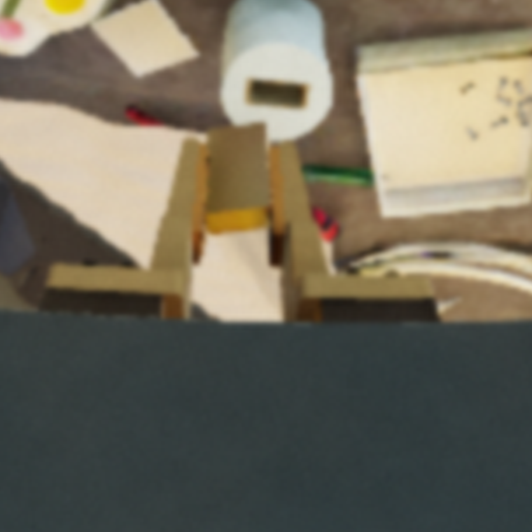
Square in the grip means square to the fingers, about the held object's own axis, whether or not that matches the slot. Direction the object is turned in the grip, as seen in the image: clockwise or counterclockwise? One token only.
counterclockwise
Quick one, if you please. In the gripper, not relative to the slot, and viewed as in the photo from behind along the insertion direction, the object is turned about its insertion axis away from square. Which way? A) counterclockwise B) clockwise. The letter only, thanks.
A
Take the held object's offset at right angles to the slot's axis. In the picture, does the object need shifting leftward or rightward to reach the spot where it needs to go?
It needs shifting rightward.
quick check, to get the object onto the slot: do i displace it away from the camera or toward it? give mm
away from the camera, 4.2 mm
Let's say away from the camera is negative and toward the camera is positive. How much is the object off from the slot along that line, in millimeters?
+4.2 mm
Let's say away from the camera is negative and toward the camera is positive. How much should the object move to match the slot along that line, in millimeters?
-4.2 mm
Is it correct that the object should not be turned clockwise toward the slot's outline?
No
